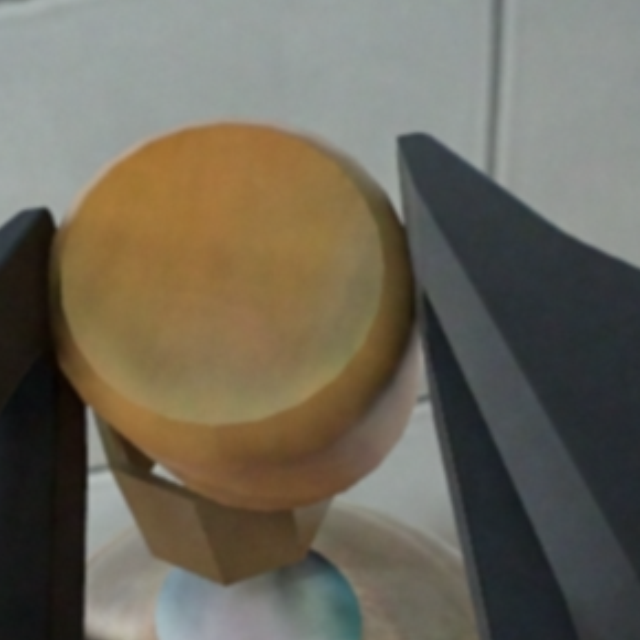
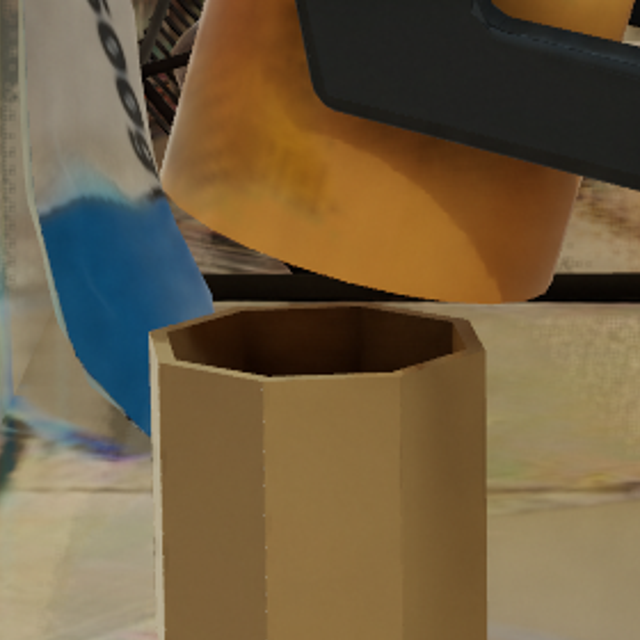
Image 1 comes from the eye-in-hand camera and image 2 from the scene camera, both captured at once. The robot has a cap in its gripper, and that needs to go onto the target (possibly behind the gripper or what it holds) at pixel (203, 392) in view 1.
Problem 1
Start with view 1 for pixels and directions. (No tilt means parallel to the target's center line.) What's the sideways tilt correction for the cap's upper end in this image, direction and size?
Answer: Right, 3°

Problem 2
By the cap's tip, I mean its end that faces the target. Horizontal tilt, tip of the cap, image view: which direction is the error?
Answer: Right

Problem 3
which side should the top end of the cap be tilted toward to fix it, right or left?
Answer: right

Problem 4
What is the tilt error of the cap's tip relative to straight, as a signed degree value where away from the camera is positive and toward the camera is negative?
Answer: +16°

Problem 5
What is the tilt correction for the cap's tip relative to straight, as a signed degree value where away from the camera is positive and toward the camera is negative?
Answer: -16°

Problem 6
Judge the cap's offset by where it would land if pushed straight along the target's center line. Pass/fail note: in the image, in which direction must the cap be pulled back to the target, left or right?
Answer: Left

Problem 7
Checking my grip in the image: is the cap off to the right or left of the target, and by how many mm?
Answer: Right, 8.1 mm

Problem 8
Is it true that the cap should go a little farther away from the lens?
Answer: Yes
